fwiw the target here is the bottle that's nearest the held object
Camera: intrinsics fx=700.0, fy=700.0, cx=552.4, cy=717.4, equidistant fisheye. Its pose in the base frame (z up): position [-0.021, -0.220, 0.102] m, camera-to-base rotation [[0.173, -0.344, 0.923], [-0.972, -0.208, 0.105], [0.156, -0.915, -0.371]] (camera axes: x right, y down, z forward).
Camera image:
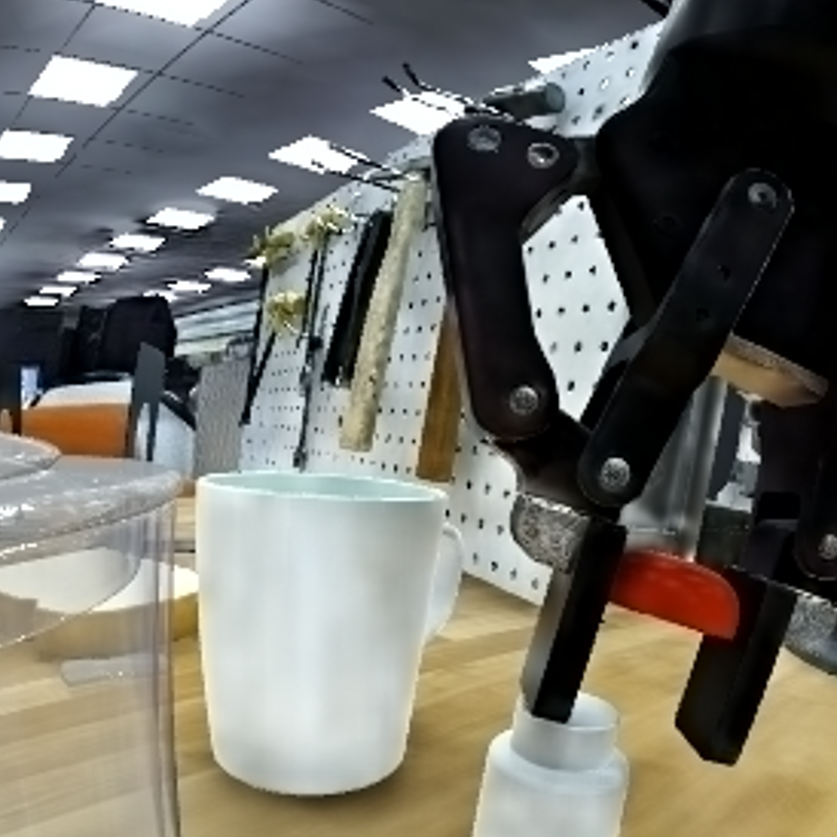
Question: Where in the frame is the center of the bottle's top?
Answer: [569, 706]
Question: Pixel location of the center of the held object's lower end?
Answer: [660, 617]
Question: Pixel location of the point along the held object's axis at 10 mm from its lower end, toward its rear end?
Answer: [675, 569]
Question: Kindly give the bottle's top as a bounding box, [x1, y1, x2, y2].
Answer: [517, 686, 620, 728]
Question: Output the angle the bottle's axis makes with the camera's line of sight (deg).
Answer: 69
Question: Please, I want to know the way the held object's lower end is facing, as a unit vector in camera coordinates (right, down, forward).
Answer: [-0.28, 0.94, 0.20]
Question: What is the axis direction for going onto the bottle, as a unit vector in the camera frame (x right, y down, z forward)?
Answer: [-0.16, 0.92, 0.37]
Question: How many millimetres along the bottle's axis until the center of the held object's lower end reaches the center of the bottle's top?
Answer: 22.4 mm
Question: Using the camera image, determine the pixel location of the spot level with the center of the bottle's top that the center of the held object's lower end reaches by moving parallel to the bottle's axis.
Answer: [638, 722]
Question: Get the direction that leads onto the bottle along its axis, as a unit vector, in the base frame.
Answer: [0.00, 0.00, -1.00]
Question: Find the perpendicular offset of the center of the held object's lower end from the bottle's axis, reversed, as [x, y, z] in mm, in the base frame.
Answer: [0.7, 14.8, 0.0]
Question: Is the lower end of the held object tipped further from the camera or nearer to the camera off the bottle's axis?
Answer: nearer
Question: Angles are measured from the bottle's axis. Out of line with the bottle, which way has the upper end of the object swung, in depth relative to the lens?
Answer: Away from the lens
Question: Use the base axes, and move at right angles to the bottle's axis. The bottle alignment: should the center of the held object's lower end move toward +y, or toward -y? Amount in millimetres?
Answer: 14.8 mm +y
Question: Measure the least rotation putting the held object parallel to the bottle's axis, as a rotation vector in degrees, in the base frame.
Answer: [-5, -11, 0]
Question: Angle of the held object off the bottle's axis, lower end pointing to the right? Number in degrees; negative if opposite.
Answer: -6
